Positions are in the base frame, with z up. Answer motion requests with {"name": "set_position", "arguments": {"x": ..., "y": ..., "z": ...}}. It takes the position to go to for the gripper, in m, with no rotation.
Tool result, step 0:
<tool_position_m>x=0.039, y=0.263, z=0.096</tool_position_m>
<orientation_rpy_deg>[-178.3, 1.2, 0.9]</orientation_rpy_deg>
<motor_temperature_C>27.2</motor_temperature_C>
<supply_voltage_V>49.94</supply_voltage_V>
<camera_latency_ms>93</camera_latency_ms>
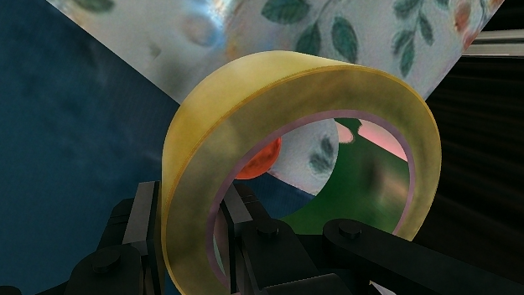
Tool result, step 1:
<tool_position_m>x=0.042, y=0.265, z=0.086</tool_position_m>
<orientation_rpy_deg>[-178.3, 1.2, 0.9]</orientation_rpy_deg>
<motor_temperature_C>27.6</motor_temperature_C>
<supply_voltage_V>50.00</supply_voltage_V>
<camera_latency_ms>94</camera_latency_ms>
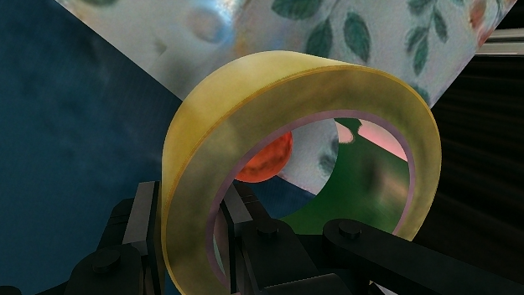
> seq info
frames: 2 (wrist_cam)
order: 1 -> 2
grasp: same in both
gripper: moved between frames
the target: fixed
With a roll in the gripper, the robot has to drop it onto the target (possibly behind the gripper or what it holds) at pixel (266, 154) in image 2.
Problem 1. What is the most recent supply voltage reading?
50.00 V
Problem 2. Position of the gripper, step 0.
x=0.039, y=0.263, z=0.096
